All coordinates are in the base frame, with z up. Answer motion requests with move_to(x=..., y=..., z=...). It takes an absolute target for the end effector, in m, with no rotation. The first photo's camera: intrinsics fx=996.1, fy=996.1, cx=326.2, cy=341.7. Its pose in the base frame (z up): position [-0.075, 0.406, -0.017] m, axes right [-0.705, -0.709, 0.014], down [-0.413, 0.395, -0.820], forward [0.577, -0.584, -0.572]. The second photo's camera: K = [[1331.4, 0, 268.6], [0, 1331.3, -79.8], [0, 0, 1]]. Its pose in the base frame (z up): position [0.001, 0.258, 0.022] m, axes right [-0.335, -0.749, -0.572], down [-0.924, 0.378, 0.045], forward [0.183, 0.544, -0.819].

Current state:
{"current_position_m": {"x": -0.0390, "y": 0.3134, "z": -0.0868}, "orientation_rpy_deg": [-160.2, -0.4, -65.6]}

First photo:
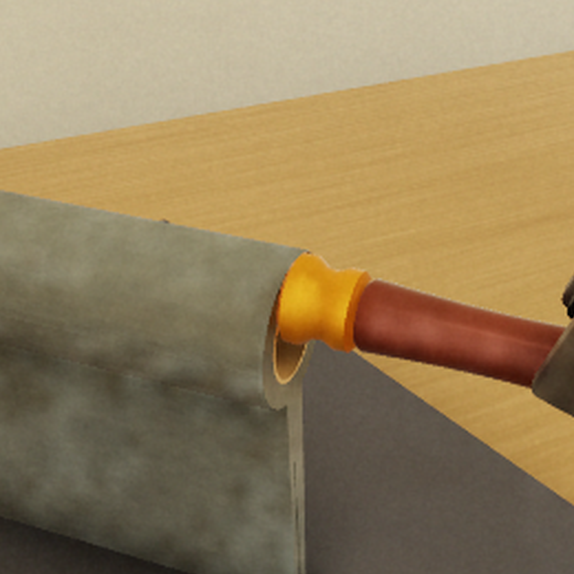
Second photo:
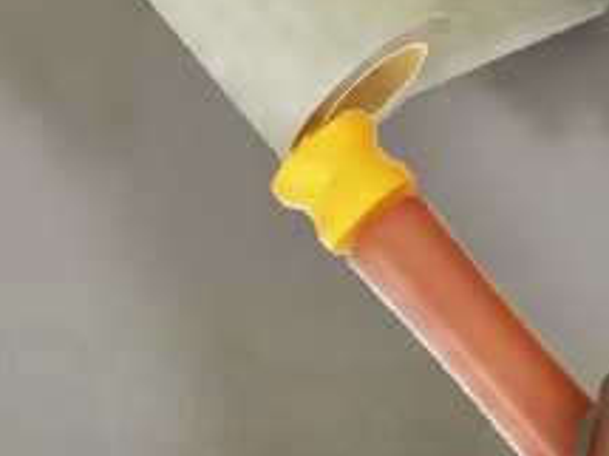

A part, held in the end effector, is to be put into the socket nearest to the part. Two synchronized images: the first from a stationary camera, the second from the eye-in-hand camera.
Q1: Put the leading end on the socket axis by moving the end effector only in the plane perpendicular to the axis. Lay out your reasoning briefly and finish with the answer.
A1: Now at {"x": -0.0390, "y": 0.3134, "z": -0.0868}
Move by {"x": 0.0017, "y": -0.0037, "z": -0.0082}
x: -0.0390 + 0.0017 = -0.0373
y: 0.3134 - 0.0037 = 0.3097
z: -0.0868 - 0.0082 = -0.0950
Answer: move_to(x=-0.0373, y=0.3097, z=-0.0950)
